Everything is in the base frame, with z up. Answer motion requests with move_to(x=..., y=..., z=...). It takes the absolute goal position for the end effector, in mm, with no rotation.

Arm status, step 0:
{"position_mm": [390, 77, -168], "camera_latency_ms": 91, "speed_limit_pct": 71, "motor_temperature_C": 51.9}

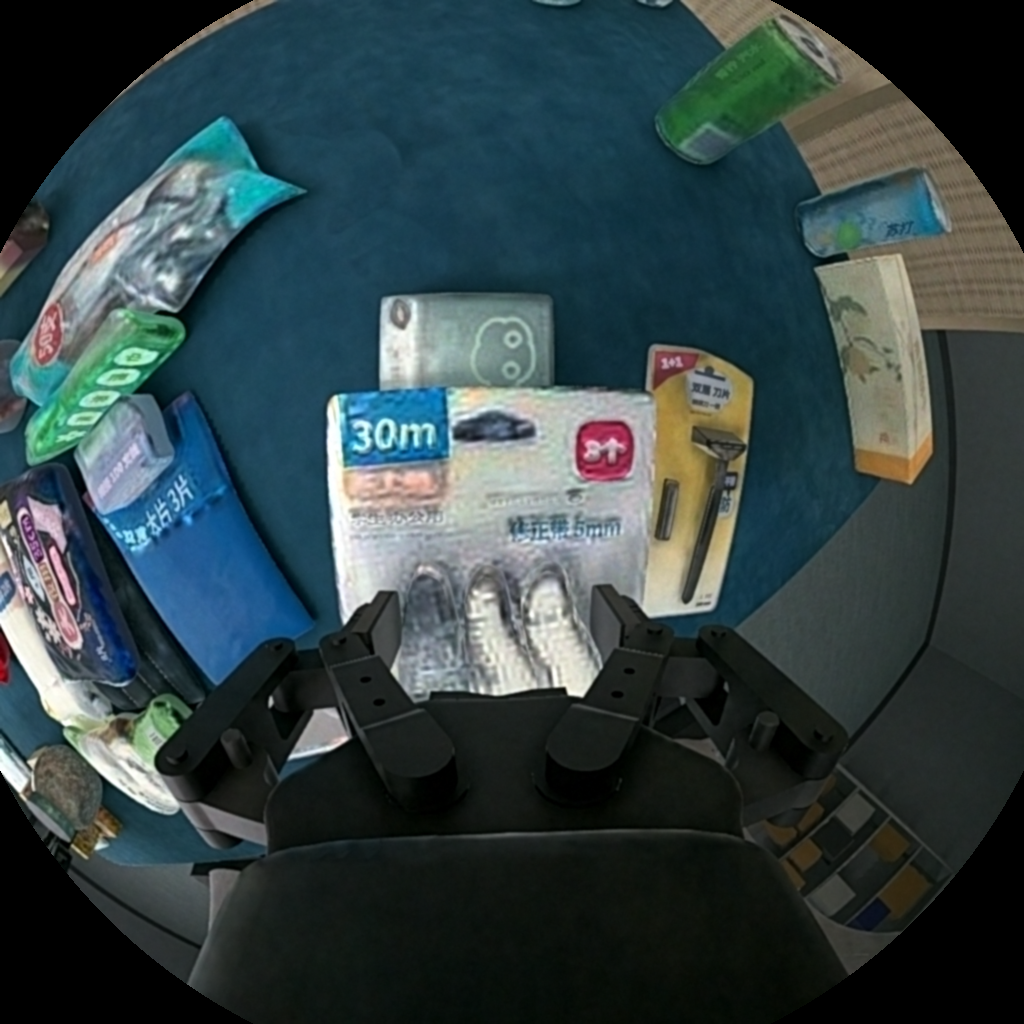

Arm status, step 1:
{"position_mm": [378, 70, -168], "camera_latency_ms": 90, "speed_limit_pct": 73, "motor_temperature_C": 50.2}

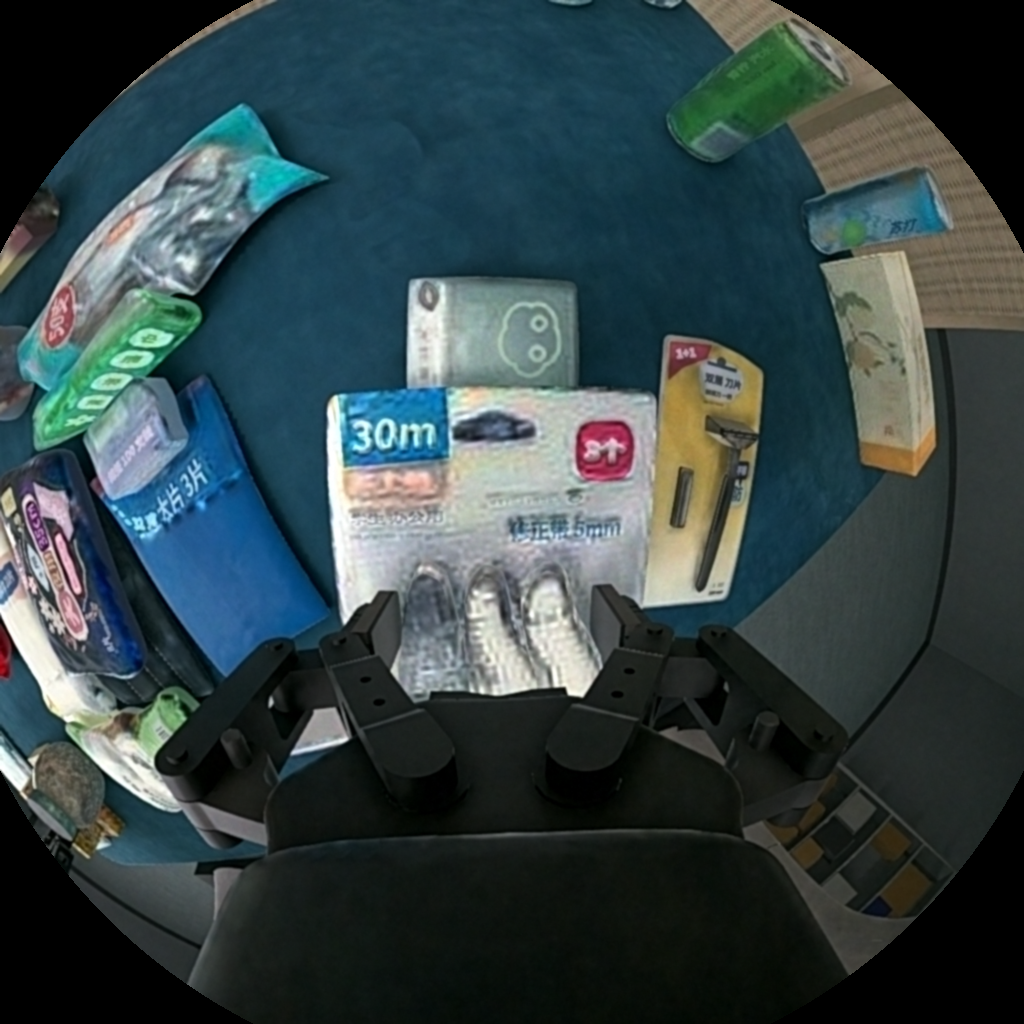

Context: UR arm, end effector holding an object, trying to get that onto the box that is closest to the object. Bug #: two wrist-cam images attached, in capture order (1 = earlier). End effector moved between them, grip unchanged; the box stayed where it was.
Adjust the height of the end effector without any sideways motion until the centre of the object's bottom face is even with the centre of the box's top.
move_to(x=378, y=70, z=-196)
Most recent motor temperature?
50.2 C
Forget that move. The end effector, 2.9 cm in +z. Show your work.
Now at [378, 70, -168]
Move by [0, 0, 29]
x: 378 + 0 = 378
y: 70 + 0 = 70
z: -168 + 29 = -139
Answer: move_to(x=378, y=70, z=-139)
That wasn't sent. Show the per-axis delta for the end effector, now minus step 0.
[-12, -7, 0]
